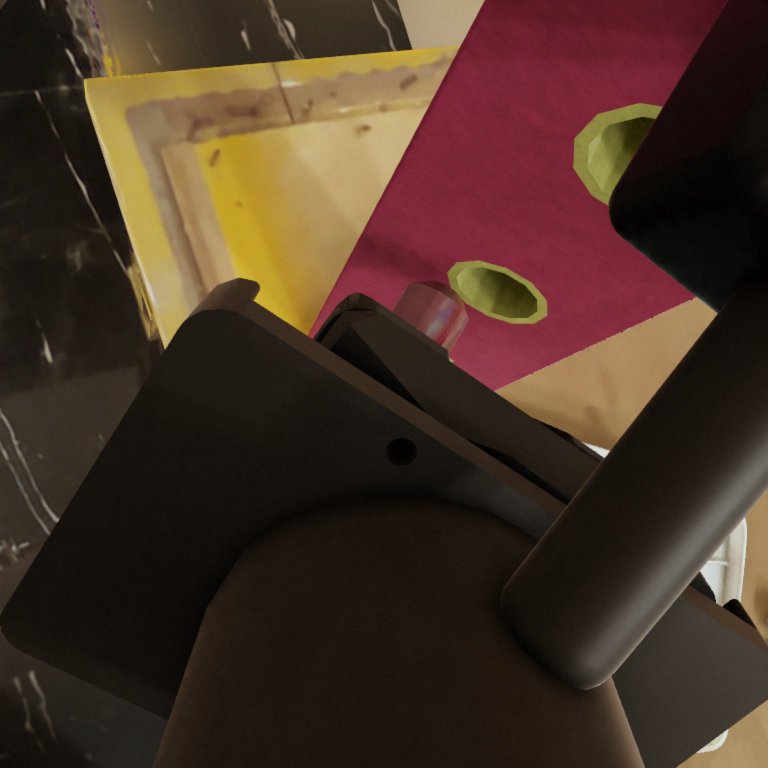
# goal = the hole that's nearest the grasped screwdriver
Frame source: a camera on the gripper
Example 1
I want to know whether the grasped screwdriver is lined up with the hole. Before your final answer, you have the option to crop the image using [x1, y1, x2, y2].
[320, 190, 610, 480]
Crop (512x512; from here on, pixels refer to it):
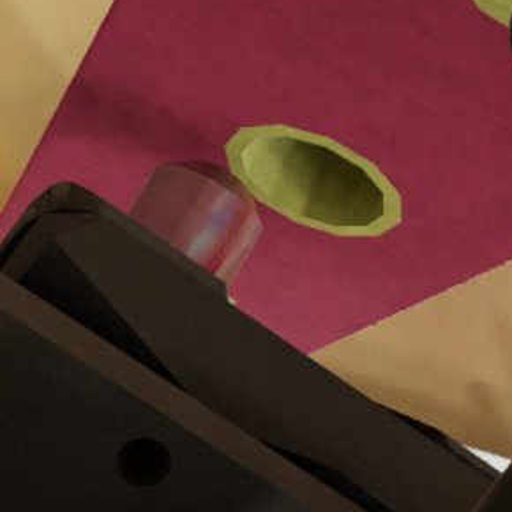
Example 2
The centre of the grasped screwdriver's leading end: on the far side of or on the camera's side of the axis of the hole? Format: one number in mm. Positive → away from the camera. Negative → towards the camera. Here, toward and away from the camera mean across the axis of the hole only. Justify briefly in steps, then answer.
Leading end at [219, 179], hole at [311, 183]
Gap along the axis ≈ 7.4 mm
Pushed straight in, it lands at [237, 143]
Its miss has a component of 5.1 px towards the camera
Scale that way ≈ 2.82 px/mm
Offset = 5.1 / 2.82 = 1.8 mm
Answer: -1.8
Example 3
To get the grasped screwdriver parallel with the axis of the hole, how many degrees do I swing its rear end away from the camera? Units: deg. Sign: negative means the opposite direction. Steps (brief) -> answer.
Leading end at [219, 179]
10 mm back along its center line: [189, 229]
If it were straight, that would be at [195, 229]
The difference has a component of 3.4 px away from the camera
At about 2.44 px/mm, that's 3.4 / 2.44 = 1.4 mm
Its rear end leans asin(1.4 / 10) = 8° that way, so its leading end points towards the camera
Answer: -8
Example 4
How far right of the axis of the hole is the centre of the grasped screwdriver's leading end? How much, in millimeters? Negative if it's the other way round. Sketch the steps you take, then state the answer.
Leading end at [219, 179], hole at [311, 183]
Gap along the axis ≈ 7.4 mm
Pushed straight in, it lands at [237, 143]
Its miss has a component of 84.2 px left
Scale that way ≈ 5.96 px/mm
Offset = 84.2 / 5.96 = 14.1 mm
Answer: -14.1
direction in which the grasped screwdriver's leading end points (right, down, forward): [0.51, -0.85, 0.15]
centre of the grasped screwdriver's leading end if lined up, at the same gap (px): [294, 219]
